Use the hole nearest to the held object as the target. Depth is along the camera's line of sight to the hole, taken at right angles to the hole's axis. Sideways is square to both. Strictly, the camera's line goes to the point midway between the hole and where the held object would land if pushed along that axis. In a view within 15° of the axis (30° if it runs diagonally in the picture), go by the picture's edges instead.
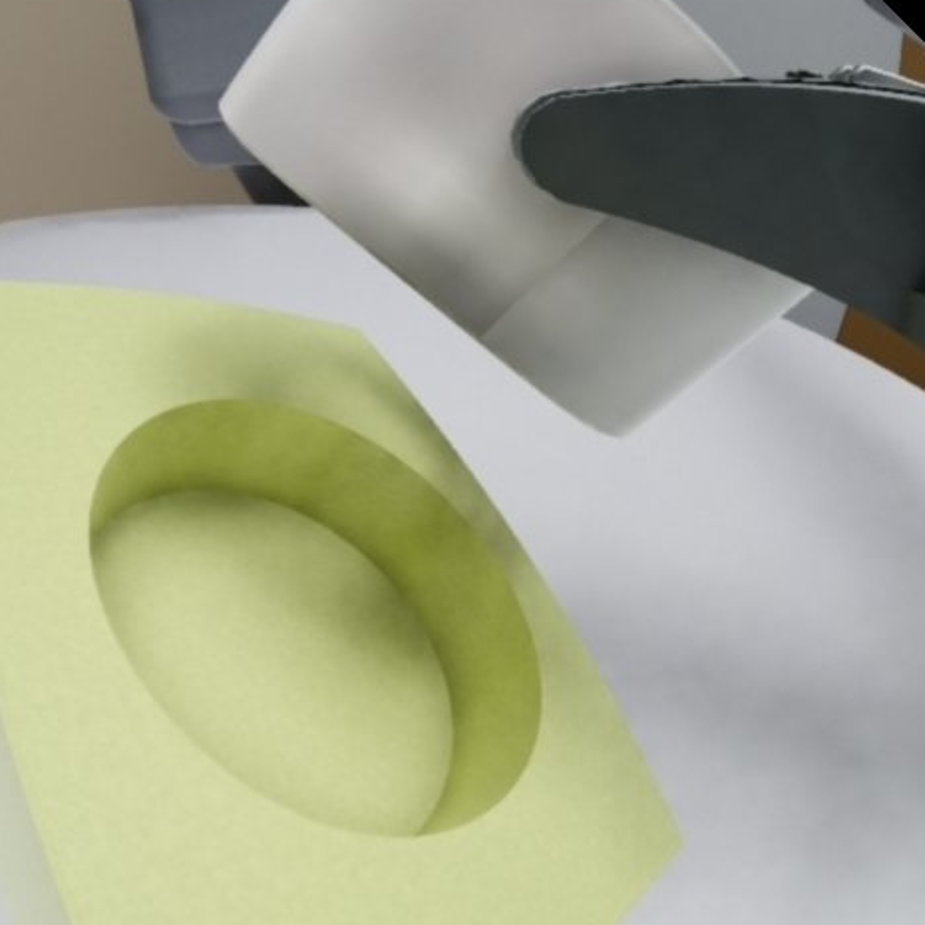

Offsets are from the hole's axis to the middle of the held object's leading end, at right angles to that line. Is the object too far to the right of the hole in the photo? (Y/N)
N
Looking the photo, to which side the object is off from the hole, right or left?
Left
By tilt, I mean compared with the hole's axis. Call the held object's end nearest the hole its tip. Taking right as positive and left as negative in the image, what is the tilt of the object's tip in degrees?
-6°
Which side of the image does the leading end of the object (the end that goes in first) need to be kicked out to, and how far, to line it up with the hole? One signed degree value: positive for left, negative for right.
-6°
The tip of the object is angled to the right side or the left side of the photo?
It is angled to the left side.
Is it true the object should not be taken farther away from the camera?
Yes
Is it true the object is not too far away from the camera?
No
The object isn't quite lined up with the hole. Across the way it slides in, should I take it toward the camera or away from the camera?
toward
